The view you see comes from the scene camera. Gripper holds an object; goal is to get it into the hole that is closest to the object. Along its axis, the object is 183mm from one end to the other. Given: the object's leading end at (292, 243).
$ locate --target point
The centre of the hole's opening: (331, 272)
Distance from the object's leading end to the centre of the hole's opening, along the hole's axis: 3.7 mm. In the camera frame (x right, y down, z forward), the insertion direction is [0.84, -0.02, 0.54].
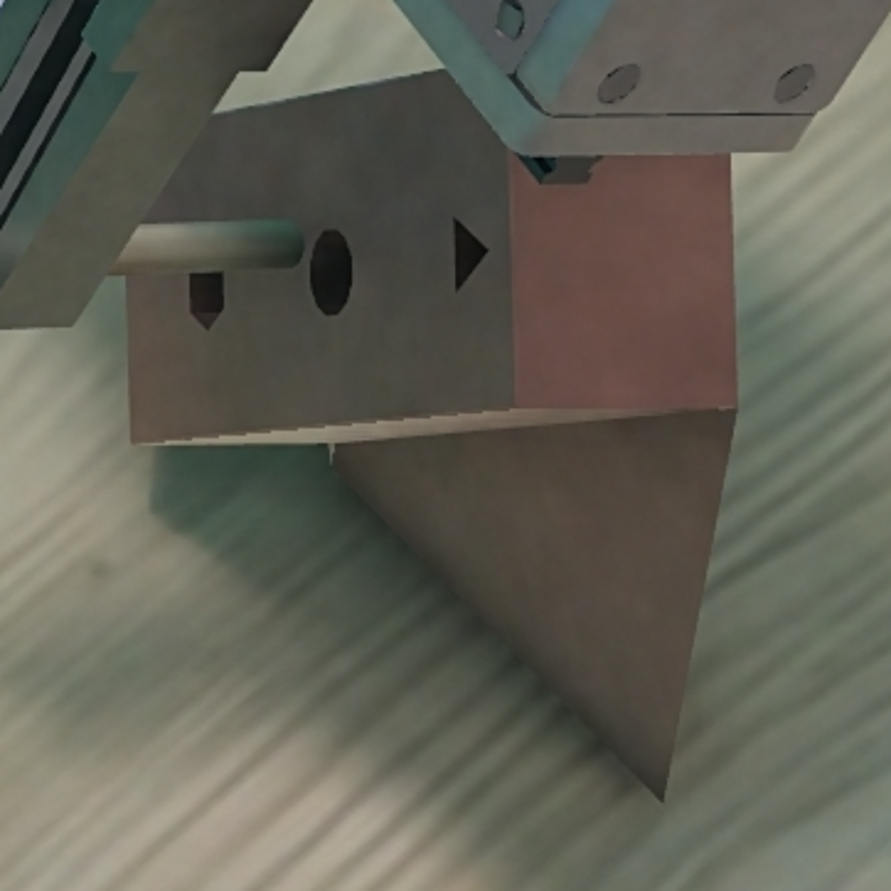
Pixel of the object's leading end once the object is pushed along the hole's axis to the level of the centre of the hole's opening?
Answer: (317, 244)
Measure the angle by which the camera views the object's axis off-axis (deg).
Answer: 48
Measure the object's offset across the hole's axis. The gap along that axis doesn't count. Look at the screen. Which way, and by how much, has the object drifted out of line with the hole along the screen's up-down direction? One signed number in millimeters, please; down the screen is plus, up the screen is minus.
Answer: -4 mm
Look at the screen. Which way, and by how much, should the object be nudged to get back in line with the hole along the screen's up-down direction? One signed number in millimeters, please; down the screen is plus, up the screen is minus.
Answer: +4 mm
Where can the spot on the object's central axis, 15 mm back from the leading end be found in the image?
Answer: (202, 247)
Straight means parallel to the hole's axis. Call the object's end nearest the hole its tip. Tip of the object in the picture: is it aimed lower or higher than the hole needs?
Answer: higher
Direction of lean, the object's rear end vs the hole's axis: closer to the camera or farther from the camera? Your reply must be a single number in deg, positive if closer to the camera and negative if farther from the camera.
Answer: 13
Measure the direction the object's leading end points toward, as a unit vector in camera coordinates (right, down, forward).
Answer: [0.70, -0.07, 0.71]
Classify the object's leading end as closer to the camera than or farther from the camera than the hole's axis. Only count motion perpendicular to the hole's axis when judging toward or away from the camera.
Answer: farther
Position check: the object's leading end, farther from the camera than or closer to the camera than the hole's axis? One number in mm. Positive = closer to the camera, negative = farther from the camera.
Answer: -4
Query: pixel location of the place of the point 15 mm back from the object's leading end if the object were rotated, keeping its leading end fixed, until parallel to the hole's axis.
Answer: (186, 242)
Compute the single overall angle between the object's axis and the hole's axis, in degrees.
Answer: 13
